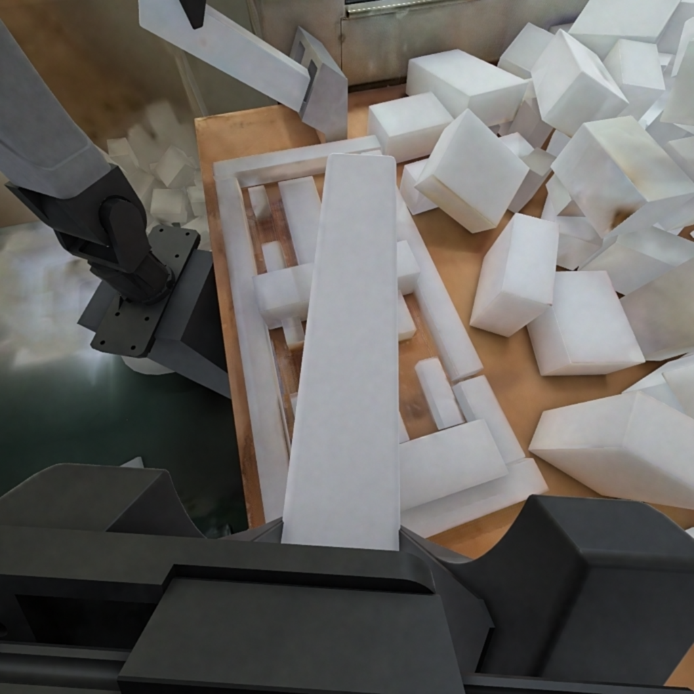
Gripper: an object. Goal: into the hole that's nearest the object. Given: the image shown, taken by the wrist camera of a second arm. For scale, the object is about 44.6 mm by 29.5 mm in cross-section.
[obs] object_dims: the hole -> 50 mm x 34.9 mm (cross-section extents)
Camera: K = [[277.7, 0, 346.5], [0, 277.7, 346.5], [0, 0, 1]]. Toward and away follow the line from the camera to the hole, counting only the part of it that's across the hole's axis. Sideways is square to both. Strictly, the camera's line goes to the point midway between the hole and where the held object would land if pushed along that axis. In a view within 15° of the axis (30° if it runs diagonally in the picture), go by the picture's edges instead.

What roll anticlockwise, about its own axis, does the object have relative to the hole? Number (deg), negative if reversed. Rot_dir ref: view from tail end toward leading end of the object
-5

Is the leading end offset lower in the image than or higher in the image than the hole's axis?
Lower

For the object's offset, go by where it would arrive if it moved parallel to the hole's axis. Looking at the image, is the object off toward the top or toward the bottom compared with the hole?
It's off toward the bottom of the image.

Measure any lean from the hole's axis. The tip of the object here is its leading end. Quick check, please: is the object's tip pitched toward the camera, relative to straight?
Yes

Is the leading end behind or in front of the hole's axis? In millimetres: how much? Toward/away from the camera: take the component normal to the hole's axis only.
Hard to tell from this view: probably between 0.0 mm and 17.0 mm behind. I'd look again from closer, or from another side.

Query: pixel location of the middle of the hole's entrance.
(307, 84)

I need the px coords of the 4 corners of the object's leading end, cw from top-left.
(307, 69), (310, 79), (299, 113), (296, 103)

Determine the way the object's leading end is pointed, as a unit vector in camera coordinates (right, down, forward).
[0.84, 0.06, 0.54]

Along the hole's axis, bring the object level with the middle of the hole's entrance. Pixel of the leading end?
(304, 92)
